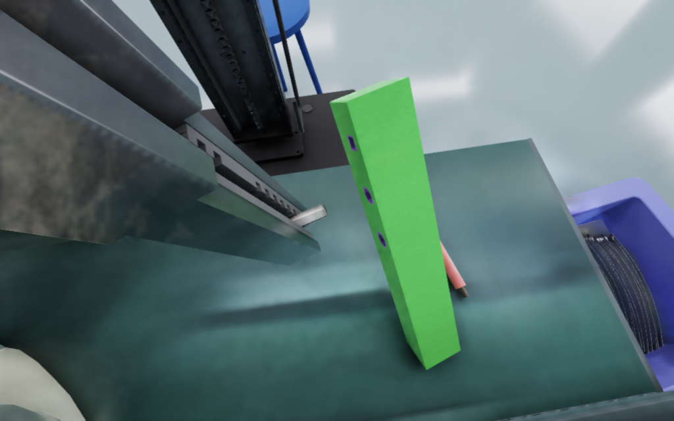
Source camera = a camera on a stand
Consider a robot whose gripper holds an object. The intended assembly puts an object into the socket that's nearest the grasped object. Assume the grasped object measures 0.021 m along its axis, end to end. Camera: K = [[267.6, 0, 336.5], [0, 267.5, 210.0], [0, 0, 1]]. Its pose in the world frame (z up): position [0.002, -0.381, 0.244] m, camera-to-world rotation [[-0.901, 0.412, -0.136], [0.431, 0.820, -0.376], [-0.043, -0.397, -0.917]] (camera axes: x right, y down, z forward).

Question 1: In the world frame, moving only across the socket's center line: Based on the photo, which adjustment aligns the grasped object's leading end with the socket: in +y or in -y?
+y
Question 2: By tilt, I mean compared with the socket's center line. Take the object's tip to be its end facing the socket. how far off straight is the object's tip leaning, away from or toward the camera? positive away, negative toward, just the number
-11°
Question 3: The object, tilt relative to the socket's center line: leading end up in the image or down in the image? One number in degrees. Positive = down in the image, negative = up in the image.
1
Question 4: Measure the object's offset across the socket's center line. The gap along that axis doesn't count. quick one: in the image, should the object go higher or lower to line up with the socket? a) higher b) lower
b
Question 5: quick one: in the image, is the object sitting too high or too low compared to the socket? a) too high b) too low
a
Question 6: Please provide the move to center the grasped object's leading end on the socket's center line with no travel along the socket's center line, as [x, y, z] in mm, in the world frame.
[0.0, 2.6, 2.3]
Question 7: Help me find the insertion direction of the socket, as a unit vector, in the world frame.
[-1.00, 0.00, 0.00]
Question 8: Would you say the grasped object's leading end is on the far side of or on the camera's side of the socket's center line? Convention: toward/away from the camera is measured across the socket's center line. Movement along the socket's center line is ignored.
Far side
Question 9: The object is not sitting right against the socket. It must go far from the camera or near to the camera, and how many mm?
Near to the camera, by 3 mm.
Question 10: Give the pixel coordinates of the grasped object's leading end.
(325, 209)
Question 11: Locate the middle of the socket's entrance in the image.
(368, 195)
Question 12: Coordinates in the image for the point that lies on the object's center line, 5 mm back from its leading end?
(310, 216)
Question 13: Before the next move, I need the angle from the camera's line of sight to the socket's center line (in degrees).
75
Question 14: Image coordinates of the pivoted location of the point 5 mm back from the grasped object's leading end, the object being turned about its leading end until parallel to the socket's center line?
(310, 216)
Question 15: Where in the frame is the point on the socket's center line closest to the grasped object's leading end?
(328, 213)
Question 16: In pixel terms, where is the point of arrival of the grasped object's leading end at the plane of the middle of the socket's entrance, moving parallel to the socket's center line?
(363, 192)
